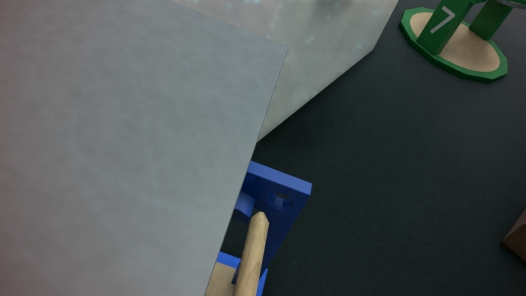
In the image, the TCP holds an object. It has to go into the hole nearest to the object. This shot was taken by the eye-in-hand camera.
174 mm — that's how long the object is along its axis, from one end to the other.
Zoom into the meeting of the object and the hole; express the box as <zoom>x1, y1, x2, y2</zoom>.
<zoom>210, 160, 340, 290</zoom>
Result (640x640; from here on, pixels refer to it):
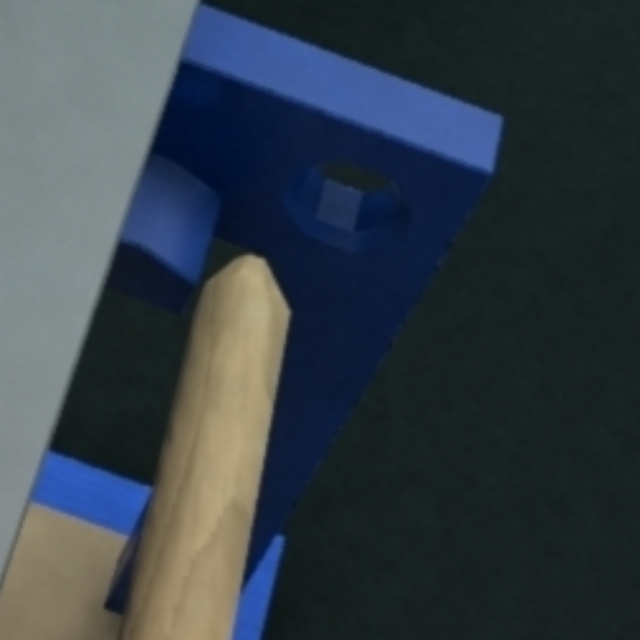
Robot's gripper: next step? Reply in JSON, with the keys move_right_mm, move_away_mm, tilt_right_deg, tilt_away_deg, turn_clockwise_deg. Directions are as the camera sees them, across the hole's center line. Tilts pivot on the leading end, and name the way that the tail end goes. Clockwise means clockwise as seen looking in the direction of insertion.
{"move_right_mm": 7.3, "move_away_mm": 2.3, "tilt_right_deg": -3, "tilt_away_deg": 12, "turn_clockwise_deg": 0}
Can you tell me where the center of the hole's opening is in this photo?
[347, 206]
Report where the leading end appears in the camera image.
[251, 268]
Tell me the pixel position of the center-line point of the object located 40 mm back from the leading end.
[183, 595]
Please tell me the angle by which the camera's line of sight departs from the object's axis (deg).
40 degrees
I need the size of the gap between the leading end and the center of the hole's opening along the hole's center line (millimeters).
12.1 mm
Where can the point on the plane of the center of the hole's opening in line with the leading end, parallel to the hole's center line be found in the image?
[278, 171]
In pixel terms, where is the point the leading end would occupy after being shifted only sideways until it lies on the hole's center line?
[323, 303]
